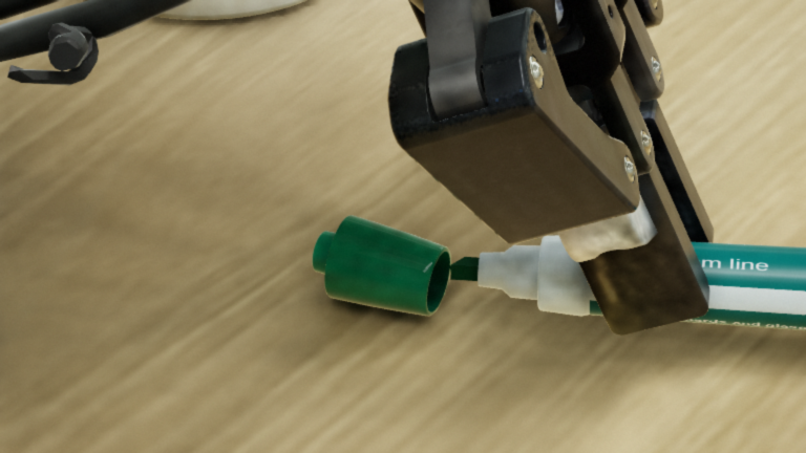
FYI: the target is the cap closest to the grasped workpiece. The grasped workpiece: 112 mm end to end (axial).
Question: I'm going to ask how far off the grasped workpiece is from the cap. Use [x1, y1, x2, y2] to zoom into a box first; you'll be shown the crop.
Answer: [360, 160, 610, 410]
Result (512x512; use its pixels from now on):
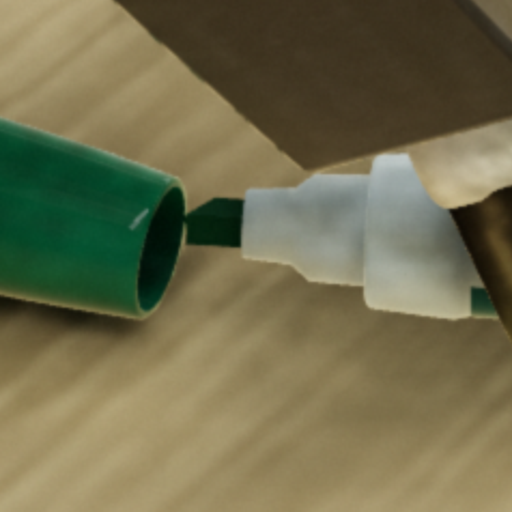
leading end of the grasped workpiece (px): [187, 223]
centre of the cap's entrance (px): [161, 248]
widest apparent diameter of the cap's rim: 128 px
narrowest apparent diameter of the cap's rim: 35 px
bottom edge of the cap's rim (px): [144, 311]
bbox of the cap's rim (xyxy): [137, 186, 184, 310]
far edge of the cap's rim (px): [178, 253]
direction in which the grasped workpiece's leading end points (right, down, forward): [-0.99, -0.06, 0.12]
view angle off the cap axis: 74°
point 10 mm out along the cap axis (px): [249, 272]
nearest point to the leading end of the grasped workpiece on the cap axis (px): [199, 258]
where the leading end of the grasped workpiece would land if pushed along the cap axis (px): [148, 213]

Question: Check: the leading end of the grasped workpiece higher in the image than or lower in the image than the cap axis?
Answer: higher

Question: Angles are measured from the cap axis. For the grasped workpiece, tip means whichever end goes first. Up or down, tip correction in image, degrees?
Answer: Up 11°

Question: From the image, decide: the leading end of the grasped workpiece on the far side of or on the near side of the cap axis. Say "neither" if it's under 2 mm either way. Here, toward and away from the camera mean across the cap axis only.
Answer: near side

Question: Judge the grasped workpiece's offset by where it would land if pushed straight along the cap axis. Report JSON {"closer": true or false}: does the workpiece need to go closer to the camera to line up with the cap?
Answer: {"closer": false}

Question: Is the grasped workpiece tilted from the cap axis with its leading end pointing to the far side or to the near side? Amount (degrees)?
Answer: near side, 10°

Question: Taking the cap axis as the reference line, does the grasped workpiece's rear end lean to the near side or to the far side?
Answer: far side
